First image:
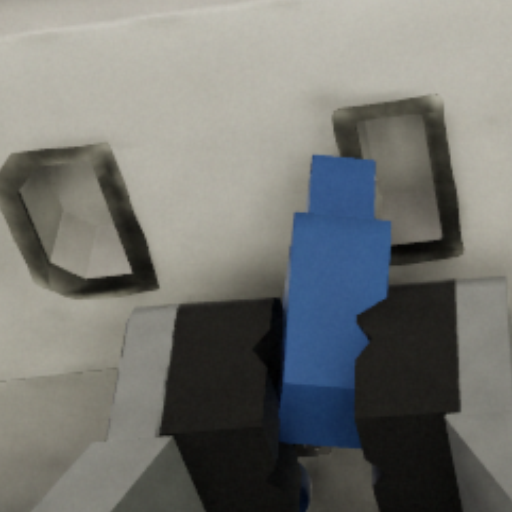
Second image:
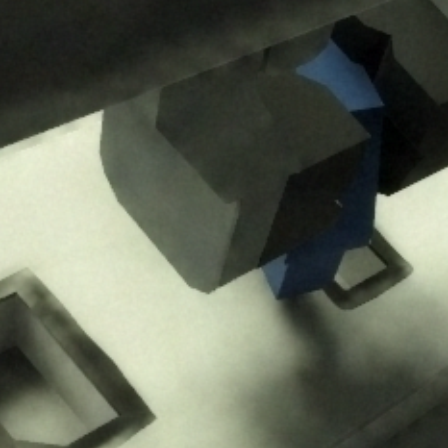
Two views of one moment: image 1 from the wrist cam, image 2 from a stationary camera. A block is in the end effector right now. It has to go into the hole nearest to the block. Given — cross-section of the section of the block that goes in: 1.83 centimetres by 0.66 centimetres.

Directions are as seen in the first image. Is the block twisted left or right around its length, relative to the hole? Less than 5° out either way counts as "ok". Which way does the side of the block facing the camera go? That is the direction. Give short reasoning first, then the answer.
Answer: Across its leading end, its midline runs from [304, 214] to [364, 220]
Matched to the hole, that would run from [304, 220] to [364, 214]
So it's rolled about 16° right
=> Right
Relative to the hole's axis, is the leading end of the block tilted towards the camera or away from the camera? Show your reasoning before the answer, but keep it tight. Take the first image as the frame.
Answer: Leading end at [334, 217]
20 mm back along its center line: [328, 365]
If it were straight, that would be at [331, 354]
The difference has a component of 10.8 px away from the camera
At about 6.93 px/mm, that's 10.8 / 6.93 = 1.6 mm
Its tail end leans asin(1.6 / 20) = 5° that way, so its leading end points towards the camera
=> Towards
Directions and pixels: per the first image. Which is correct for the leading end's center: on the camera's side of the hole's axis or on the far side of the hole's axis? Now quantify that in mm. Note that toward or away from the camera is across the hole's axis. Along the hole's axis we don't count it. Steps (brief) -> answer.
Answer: The first image: leading end at [334, 217], hole at [400, 184]
The second image: leading end at [273, 227], hole at [316, 224]
Let g be the gap along the axis, d the offset away from the first image's camera, and s the offset to the right in the first image
s ≈ -7.3 mm
In the first image it looks 3.2 mm out along the axis: 0.65 g + 0.76 d + 0.03 s = 3.2
In the second image it looks -1.7 mm out along the axis: 0.66 g - 0.55 d + 0.51 s = -1.7
Solving: g = 4.0 mm, d = 1.1 mm
=> Far side, 1.1 mm
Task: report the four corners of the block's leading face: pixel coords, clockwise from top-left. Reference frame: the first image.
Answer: [312, 153], [375, 160], [354, 274], [296, 269]
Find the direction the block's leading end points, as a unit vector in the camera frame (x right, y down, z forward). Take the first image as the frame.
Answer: [0.02, -0.70, 0.71]
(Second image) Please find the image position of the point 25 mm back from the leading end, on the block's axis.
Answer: [319, 81]
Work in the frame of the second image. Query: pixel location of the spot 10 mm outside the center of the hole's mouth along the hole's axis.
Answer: [332, 168]
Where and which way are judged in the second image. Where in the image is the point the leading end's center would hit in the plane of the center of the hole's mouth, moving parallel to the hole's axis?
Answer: [267, 249]
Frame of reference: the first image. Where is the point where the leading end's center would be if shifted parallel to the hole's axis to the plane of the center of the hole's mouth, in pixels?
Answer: [335, 193]
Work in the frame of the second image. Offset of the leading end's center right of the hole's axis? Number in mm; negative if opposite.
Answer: -4.7
